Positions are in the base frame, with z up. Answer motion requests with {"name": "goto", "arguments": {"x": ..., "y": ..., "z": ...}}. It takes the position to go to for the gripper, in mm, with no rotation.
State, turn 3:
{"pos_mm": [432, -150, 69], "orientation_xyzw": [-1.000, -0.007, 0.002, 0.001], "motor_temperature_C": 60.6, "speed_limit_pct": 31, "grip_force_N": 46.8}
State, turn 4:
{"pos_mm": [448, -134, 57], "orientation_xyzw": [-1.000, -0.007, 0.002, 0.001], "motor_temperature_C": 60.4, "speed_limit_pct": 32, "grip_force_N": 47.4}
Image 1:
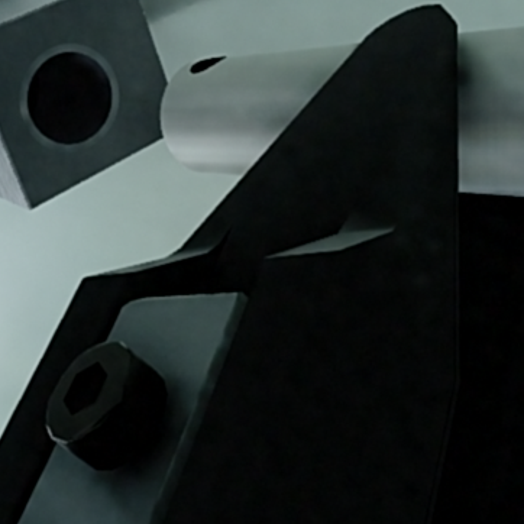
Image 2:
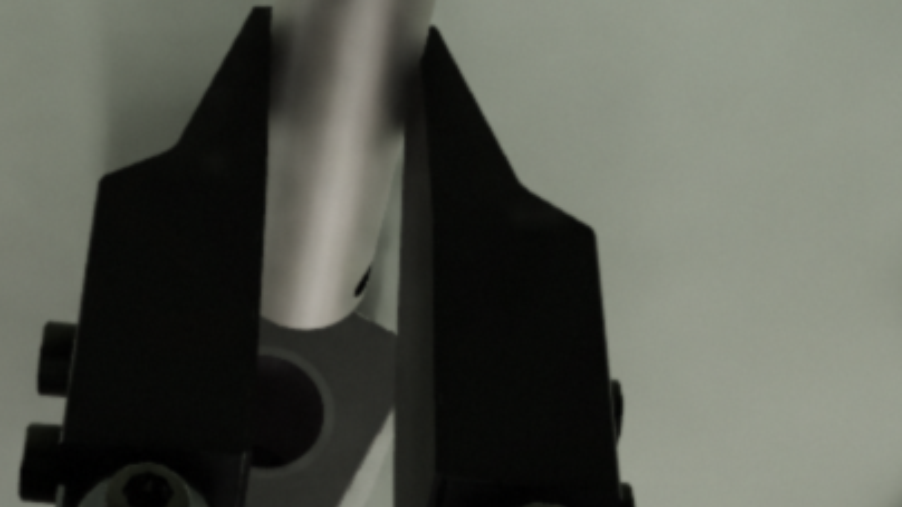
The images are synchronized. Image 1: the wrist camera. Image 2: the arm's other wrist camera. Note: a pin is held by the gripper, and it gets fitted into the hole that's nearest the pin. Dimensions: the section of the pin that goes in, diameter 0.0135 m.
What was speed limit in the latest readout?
32%
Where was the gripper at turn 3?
[432, -150, 69]
